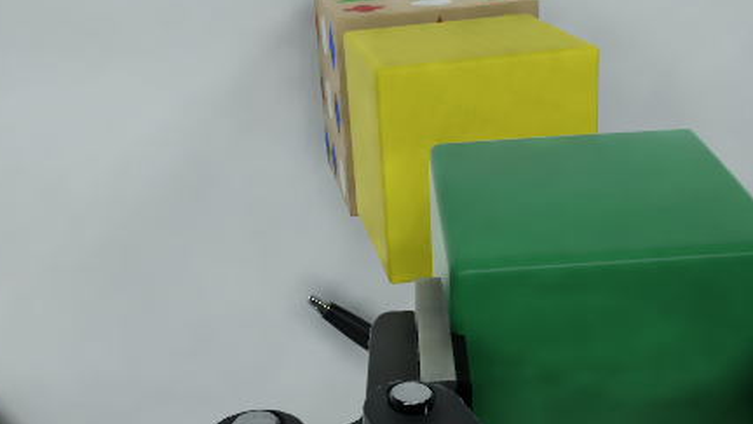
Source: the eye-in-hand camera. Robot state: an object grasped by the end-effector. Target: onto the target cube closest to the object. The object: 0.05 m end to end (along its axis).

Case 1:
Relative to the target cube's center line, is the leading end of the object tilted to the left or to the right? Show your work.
Leading end at [557, 252]
50 mm back along its center line: [618, 401]
If it were straight, that would be at [669, 372]
The difference has a component of 46.5 px to the left
At about 6.34 px/mm, that's 46.5 / 6.34 = 7.3 mm
Its back end leans asin(7.3 / 50) = 8° that way, so its leading end points to the right
Answer: Right
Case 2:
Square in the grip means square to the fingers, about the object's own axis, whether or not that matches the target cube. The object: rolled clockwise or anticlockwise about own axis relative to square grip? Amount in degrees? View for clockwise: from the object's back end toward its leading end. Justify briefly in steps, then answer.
Across its leading end, its midline runs from [432, 259] to [683, 244]
Square in the fingers, that would run from [432, 256] to [682, 247]
So it's rolled about 2° anticlockwise
Answer: 2° anticlockwise
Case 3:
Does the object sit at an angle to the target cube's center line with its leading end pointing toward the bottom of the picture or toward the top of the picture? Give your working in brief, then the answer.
Leading end at [557, 252]
50 mm back along its center line: [618, 401]
If it were straight, that would be at [669, 372]
The difference has a component of 26.4 px toward the bottom of the picture
At about 5.95 px/mm, that's 26.4 / 5.95 = 4.4 mm
Its back end leans asin(4.4 / 50) = 5° that way, so its leading end points toward the top of the picture
Answer: Up
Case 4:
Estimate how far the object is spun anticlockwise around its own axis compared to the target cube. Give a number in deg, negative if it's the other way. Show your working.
Across its leading end, its midline runs from [432, 259] to [683, 244]
Matched to the target cube, that would run from [432, 260] to [683, 244]
So it's rolled about 0°
Answer: 0
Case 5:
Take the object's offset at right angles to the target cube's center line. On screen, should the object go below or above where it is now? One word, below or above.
above
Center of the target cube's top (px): [492, 169]
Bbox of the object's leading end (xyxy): [428, 124, 694, 365]
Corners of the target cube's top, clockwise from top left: [373, 68], [601, 45], [597, 259], [389, 287]
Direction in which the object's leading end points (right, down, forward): [-0.03, -0.46, 0.89]
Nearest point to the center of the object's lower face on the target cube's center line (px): [539, 219]
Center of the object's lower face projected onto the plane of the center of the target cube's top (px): [508, 199]
